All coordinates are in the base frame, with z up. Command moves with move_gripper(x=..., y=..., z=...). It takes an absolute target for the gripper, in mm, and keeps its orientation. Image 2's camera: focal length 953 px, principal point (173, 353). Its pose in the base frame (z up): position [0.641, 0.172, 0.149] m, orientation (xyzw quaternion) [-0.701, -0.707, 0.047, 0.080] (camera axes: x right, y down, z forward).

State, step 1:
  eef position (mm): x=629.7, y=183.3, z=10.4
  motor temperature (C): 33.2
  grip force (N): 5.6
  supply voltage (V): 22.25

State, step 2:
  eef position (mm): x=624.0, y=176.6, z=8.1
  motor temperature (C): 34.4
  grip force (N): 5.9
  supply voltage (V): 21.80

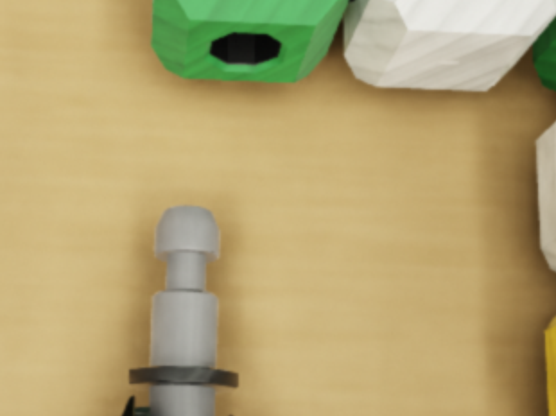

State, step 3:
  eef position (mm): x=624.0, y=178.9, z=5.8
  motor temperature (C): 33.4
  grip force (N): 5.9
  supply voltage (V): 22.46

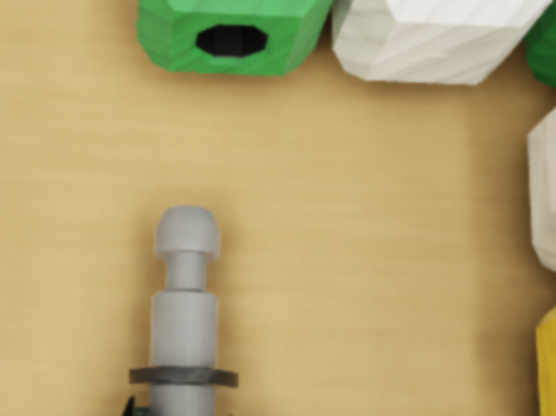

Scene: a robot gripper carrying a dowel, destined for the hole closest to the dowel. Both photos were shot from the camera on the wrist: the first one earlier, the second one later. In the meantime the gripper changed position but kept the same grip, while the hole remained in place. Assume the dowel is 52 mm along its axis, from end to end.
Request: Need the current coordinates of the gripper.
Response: x=624.0, y=178.9, z=5.8
